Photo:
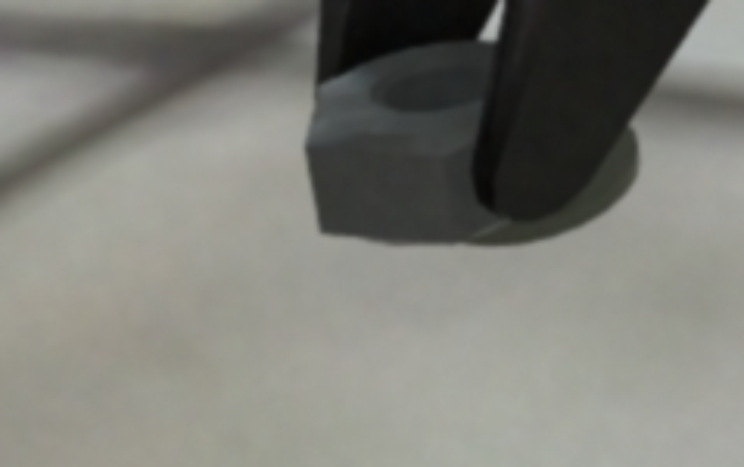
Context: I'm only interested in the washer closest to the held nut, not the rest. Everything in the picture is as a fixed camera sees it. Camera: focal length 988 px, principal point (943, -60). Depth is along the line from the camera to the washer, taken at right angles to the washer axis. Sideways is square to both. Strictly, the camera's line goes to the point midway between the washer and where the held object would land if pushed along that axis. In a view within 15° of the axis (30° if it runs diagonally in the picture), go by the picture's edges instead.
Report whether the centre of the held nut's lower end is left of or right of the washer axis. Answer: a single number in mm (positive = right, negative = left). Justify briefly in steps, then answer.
Bottom at (454, 186), washer at (527, 155)
Gap along the axis ≈ 1.3 mm
Pushed straight on, it lands at (457, 202)
Its miss has a component of 77.3 px left
Scale that way ≈ 15.31 px/mm
Offset = 77.3 / 15.31 = 5.0 mm
Final answer: -5.0
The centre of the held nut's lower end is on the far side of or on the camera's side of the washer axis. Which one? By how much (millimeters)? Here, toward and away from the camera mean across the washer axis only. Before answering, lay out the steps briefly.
Bottom at (454, 186), washer at (527, 155)
Gap along the axis ≈ 1.3 mm
Pushed straight on, it lands at (457, 202)
Its miss has a component of 29.0 px towards the camera
Scale that way ≈ 7.58 px/mm
Offset = 29.0 / 7.58 = 3.8 mm
Final answer: camera's side, 3.8 mm
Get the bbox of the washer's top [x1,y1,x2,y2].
[409, 100, 636, 223]
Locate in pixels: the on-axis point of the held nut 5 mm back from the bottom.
(446, 122)
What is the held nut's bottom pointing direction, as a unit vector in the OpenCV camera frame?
[-0.04, 0.95, 0.31]
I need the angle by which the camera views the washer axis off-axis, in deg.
58 degrees
